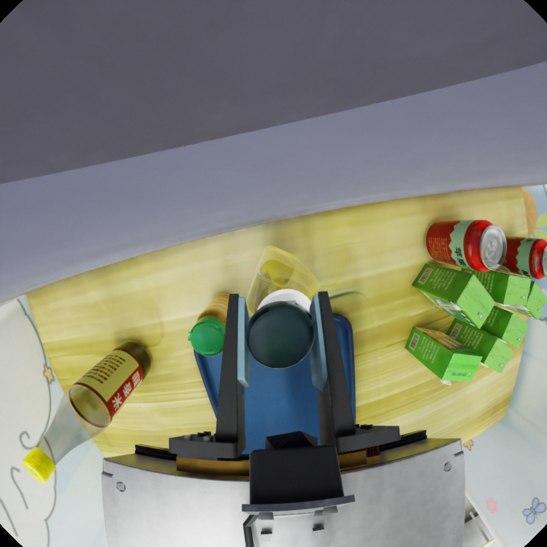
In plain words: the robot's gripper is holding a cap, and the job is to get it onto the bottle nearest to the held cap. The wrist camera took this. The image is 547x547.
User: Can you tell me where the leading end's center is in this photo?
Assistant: (279, 333)
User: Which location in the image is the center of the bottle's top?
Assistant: (287, 328)
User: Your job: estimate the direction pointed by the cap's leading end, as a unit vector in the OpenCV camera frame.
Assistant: [-0.03, -0.08, 1.00]
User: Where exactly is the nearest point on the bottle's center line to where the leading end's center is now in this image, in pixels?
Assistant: (288, 331)
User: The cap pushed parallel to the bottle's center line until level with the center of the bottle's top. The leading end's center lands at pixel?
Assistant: (279, 329)
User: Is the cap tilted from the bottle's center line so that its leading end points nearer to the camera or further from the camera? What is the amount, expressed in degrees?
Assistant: Further, 5.3 degrees
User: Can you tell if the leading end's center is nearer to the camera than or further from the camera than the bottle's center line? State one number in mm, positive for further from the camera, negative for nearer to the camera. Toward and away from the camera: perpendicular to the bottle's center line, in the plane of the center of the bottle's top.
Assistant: 0.2
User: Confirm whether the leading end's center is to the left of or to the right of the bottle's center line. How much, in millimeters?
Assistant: Left, 4.2 mm
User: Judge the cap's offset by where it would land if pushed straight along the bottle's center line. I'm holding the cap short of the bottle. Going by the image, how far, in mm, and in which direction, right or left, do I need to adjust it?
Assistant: 4.2 mm, right
